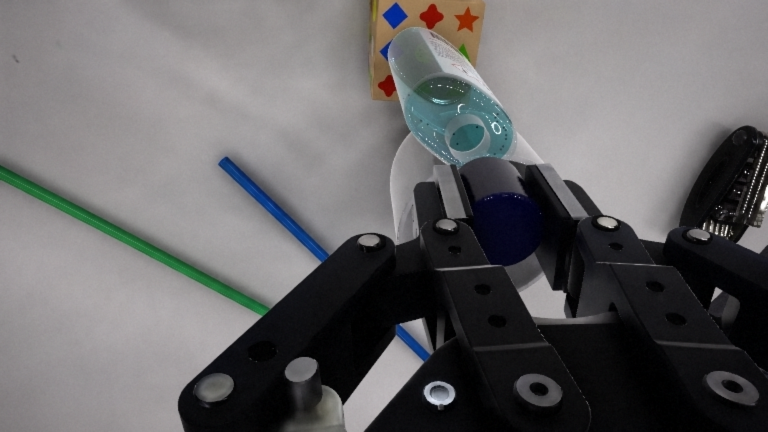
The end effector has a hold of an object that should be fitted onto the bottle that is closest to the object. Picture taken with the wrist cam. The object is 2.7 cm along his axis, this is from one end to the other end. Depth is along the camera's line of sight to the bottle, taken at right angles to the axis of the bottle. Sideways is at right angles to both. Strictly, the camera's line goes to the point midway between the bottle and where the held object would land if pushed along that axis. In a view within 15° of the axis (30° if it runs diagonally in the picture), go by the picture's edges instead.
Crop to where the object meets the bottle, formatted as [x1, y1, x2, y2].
[400, 80, 580, 260]
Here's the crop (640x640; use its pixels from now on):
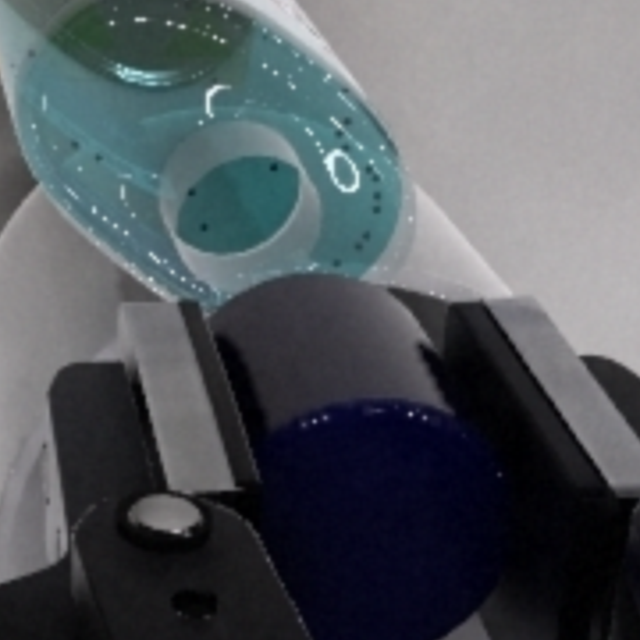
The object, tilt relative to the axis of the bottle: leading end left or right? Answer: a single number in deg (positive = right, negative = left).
2
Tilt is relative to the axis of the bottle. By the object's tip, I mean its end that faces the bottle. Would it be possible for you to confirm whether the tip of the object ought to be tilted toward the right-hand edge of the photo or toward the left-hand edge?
It ought to be tilted toward the left-hand edge.
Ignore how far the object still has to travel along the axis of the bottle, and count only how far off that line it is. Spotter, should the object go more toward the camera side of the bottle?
Yes
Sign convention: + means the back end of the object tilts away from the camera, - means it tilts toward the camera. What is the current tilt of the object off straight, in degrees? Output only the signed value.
-3
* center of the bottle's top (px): (231,189)
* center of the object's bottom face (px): (301,392)
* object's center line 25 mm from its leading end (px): (360,533)
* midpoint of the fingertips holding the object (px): (307,408)
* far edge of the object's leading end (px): (353,492)
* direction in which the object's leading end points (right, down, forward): [-0.02, -0.49, 0.87]
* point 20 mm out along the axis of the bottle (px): (274,268)
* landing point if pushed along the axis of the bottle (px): (219,226)
